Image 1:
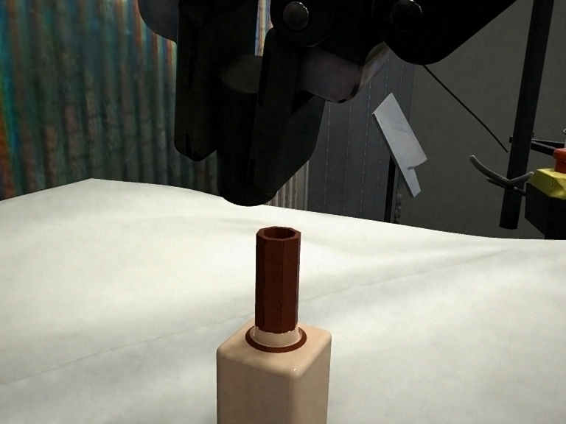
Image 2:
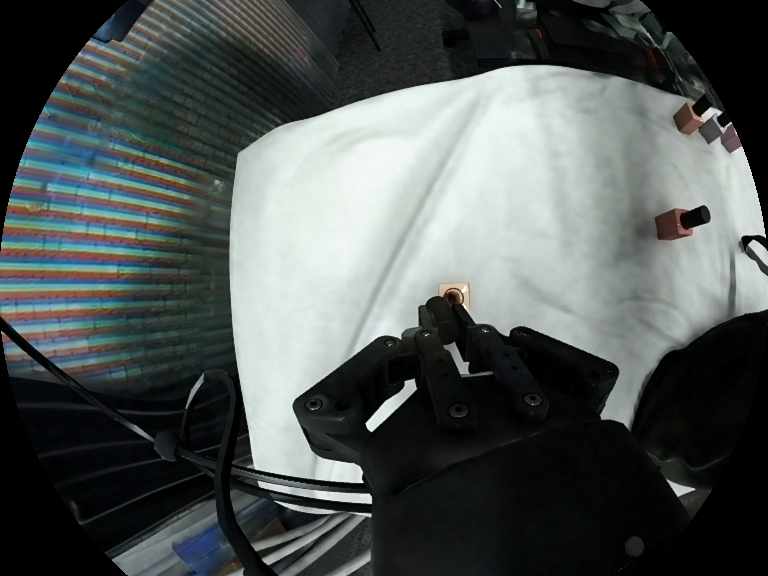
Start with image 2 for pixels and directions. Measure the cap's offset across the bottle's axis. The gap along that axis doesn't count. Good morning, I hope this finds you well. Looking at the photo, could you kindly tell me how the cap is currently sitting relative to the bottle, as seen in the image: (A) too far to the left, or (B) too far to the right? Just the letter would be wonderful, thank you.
A

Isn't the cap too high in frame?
No

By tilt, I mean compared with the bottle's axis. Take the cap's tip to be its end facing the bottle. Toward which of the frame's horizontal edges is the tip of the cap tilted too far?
Toward the top edge

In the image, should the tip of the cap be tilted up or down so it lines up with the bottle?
down

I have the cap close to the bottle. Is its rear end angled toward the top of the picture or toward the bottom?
Bottom

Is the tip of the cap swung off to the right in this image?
No.

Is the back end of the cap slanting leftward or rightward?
It slants rightward.
